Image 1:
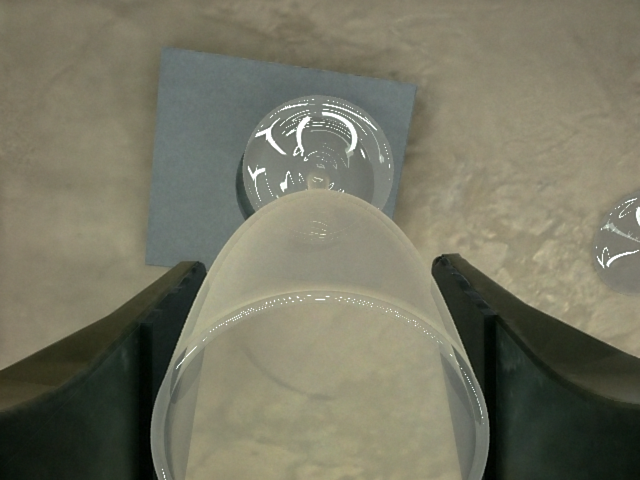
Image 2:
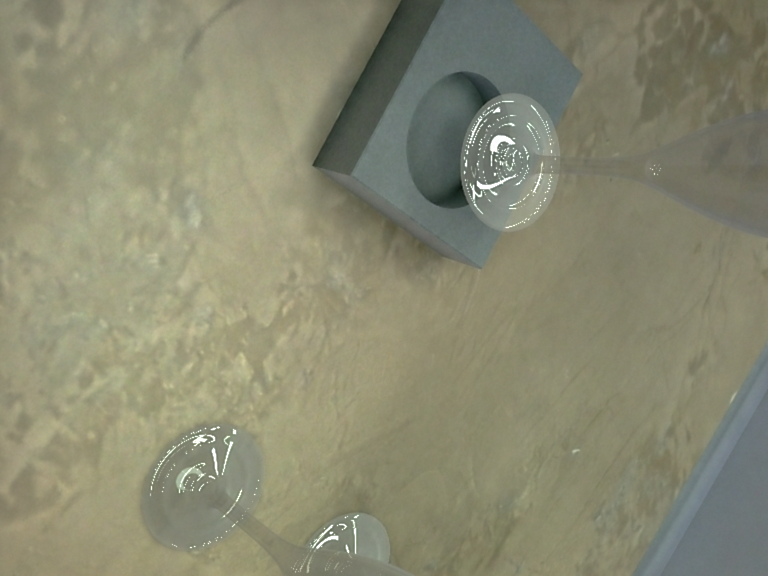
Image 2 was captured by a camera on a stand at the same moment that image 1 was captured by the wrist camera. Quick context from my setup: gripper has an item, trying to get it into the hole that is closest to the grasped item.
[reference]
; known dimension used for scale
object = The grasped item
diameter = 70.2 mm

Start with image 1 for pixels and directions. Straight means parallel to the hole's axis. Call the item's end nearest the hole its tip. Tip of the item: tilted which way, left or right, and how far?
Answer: 7° to the right
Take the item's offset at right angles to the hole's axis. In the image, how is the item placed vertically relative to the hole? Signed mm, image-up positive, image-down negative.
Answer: +12.8 mm
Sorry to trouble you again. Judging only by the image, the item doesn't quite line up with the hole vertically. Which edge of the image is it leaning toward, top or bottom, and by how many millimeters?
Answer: Top, 12.8 mm
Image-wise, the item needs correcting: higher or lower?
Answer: Lower
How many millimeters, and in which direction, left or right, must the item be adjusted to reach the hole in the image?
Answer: 3.3 mm, left
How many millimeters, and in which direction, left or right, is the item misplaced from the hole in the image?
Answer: 3.3 mm, right
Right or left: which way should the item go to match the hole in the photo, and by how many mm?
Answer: Left, 3.3 mm
